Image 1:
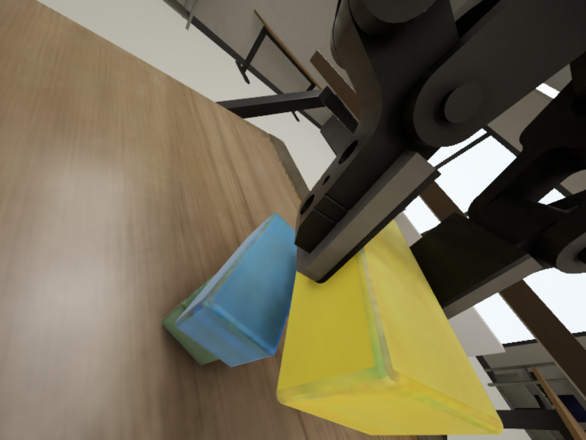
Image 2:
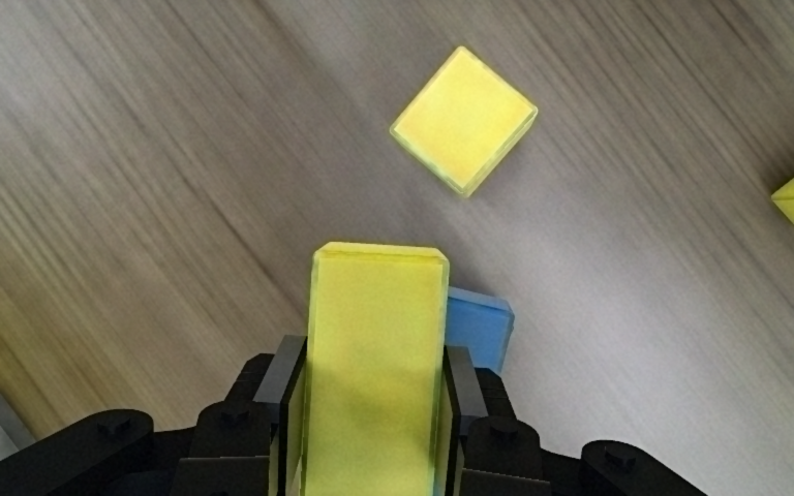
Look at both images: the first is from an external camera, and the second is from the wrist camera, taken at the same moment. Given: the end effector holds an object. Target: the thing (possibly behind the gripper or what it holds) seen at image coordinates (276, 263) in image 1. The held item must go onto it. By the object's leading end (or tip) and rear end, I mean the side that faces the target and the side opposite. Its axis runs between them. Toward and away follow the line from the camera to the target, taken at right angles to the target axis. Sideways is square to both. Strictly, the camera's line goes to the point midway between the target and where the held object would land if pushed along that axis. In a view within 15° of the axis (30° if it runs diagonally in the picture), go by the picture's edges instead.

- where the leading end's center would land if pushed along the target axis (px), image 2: x=384, y=351
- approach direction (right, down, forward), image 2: [0.13, -0.04, 0.99]
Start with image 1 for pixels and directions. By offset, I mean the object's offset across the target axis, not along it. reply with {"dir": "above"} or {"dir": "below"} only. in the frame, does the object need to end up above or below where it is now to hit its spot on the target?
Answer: {"dir": "above"}
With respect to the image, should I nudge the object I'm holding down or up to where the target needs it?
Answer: up
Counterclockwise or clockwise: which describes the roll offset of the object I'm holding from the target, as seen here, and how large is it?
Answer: Counterclockwise, 9°.
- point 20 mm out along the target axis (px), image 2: x=431, y=428
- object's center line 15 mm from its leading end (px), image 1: x=357, y=279
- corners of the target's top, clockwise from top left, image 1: x=275, y=210, x=311, y=245, x=278, y=358, x=204, y=300
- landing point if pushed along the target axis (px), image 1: x=298, y=310
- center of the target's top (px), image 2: x=437, y=405
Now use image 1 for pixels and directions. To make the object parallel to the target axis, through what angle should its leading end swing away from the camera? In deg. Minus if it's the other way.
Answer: -5
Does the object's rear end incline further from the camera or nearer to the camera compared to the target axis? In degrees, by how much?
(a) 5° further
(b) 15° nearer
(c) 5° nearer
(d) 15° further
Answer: c
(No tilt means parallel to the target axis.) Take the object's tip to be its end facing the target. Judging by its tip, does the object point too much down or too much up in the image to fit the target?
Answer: down
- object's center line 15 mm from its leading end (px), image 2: x=374, y=378
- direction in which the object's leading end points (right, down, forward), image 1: [-0.55, 0.63, 0.54]
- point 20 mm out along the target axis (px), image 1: x=308, y=241
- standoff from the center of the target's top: 15.1 mm
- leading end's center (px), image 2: x=375, y=363
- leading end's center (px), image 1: x=326, y=298
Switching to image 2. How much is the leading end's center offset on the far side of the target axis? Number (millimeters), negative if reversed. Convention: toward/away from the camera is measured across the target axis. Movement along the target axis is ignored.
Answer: -7.3
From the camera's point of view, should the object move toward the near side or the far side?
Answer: Toward the far side.
